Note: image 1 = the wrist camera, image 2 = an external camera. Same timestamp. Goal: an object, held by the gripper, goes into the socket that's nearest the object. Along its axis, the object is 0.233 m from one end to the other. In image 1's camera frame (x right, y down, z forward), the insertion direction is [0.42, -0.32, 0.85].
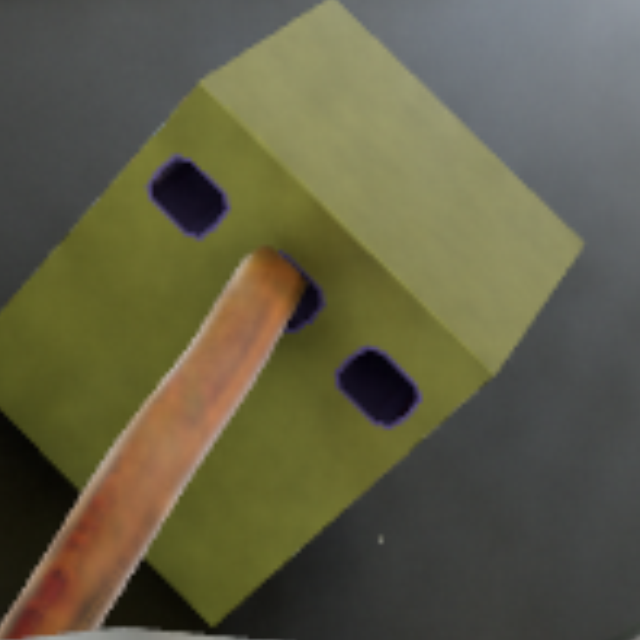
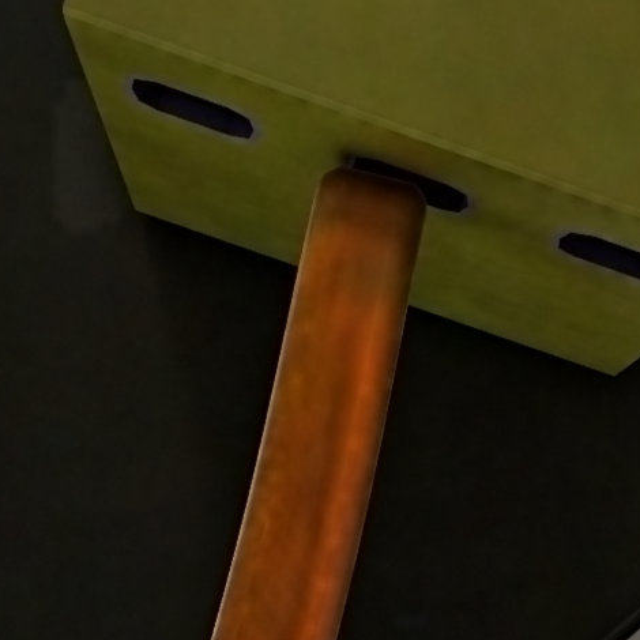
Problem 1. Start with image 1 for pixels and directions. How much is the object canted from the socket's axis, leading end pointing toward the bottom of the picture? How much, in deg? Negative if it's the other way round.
-2
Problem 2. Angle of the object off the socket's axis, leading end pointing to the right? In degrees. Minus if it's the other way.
-7
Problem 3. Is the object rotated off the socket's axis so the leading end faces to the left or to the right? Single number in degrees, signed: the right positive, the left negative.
-7
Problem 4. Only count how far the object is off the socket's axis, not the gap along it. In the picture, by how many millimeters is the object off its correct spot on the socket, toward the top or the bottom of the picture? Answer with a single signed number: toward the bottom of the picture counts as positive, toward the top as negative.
-3.0 mm
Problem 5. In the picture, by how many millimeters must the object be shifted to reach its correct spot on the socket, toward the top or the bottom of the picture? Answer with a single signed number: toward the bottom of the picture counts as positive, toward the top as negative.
+3.0 mm
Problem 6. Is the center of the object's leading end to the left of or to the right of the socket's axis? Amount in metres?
Left, 0.0010 m
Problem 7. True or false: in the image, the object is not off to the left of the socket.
False
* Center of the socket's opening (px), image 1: (282,291)
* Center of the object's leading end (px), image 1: (274,273)
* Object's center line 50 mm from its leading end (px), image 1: (172,430)
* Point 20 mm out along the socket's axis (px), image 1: (230,341)
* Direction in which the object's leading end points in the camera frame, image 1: [0.32, -0.36, 0.88]
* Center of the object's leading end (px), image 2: (375,179)
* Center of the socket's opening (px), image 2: (407,184)
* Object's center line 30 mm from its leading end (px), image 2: (295,525)
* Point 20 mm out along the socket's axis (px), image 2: (330,402)
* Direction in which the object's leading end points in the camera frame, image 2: [0.19, -0.95, 0.26]
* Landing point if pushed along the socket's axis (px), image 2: (379,169)
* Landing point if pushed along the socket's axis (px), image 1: (276,271)
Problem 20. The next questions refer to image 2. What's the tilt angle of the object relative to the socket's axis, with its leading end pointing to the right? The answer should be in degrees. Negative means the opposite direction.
-6
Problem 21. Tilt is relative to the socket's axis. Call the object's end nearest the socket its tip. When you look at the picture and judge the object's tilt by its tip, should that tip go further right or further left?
The tip should go further right.
